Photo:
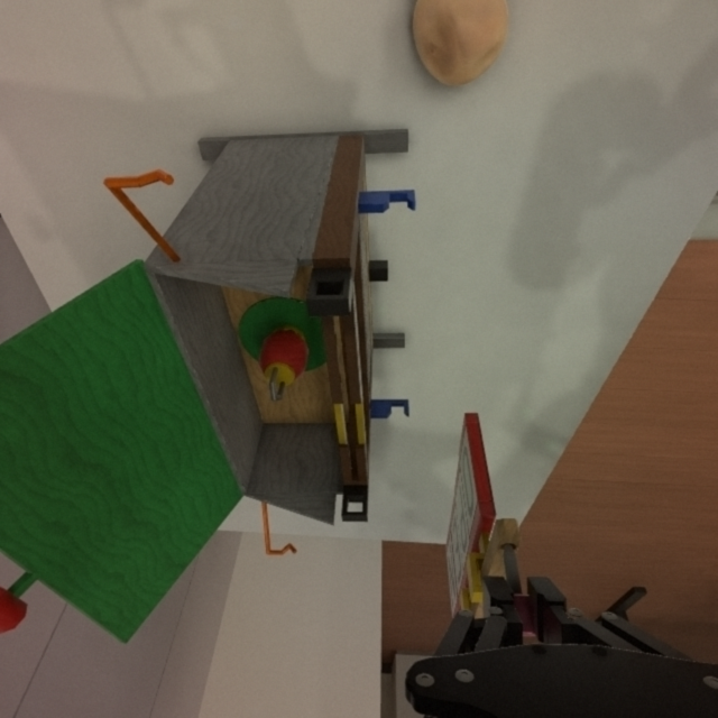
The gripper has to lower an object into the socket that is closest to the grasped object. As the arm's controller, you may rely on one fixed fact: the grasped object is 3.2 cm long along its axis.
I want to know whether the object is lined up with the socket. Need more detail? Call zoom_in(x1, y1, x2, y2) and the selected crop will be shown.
zoom_in(450, 510, 580, 640)
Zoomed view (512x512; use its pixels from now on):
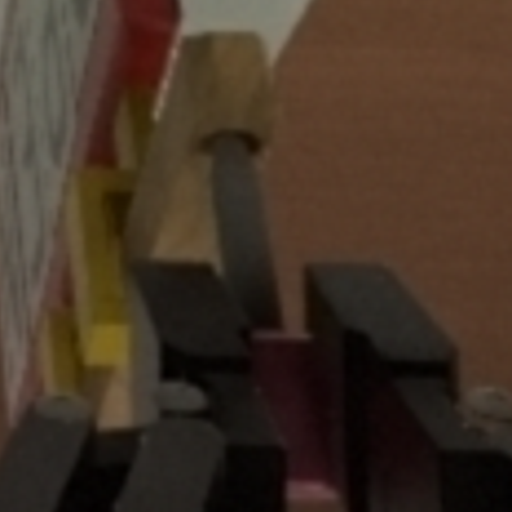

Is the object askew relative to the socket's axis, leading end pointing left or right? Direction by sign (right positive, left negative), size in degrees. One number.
3

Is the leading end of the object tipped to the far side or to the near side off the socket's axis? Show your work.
If it were straight, the object would be seen about 66° from end-on
It's seen about 78° from end-on
Its tail end leans 78 - 66 = 12° to the far side, so its leading end points to the near side
=> near side

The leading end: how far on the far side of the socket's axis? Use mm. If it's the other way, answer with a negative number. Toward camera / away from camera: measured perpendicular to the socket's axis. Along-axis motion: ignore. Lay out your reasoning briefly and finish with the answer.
Leading end at (228, 136), socket at (229, 144)
Gap along the axis ≈ 0.8 mm
Pushed straight in, it lands at (226, 129)
Its miss has a component of 15.4 px to the near side
Scale that way ≈ 4.3 px/mm
Offset = 15.4 / 4.3 = 3.6 mm
=> -3.6

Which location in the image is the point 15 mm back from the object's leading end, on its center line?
(251, 296)

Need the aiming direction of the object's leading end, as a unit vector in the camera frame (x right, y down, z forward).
[0.02, -0.83, 0.56]

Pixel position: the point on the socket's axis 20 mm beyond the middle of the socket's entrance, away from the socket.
(267, 346)

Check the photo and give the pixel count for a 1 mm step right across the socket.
9.8

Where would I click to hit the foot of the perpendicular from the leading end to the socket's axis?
(230, 151)

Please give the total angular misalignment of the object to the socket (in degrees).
13
